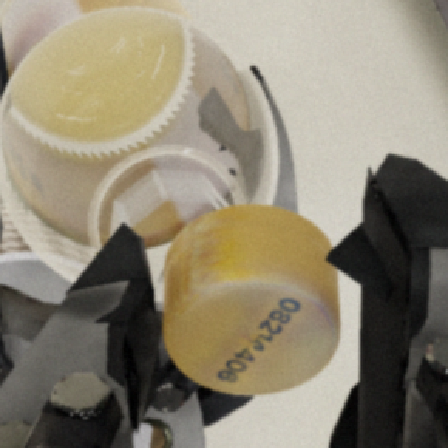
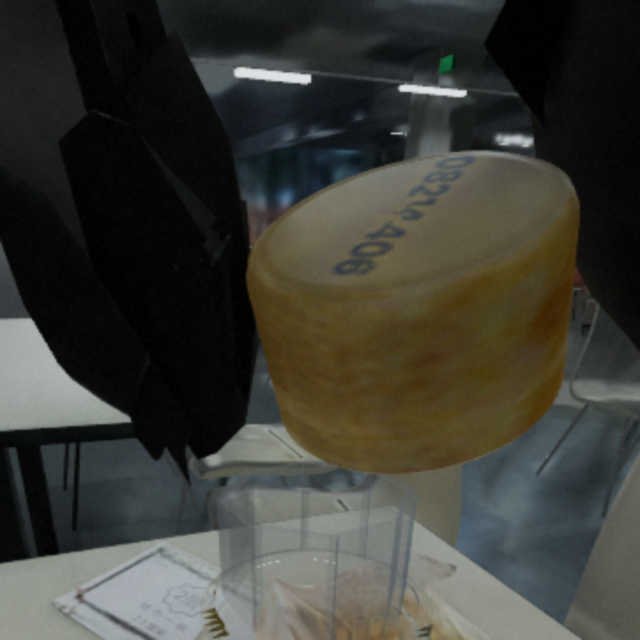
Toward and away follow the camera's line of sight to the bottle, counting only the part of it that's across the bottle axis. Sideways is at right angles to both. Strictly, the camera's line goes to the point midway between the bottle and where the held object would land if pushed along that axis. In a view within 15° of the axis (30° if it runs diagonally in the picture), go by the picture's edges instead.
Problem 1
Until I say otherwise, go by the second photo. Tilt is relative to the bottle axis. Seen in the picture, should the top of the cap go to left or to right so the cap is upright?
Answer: right
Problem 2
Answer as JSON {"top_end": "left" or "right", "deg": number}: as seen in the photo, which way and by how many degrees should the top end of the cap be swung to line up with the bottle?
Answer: {"top_end": "right", "deg": 11}
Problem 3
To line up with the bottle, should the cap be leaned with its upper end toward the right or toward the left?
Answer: Its upper end should be leaned toward the right.
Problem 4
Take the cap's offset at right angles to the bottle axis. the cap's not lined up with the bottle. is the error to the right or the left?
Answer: to the right
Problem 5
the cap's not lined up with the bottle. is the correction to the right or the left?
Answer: to the left
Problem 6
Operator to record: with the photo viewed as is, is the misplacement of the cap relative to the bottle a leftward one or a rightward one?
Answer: Rightward
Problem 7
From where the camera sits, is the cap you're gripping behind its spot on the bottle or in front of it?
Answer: Behind
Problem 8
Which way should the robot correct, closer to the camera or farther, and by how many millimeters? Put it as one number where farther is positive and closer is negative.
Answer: -2.0 mm
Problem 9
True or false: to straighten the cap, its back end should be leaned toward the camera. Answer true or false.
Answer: false
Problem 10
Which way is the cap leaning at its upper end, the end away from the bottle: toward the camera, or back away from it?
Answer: Toward the camera
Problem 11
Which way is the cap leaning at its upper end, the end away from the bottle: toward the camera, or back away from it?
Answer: Toward the camera
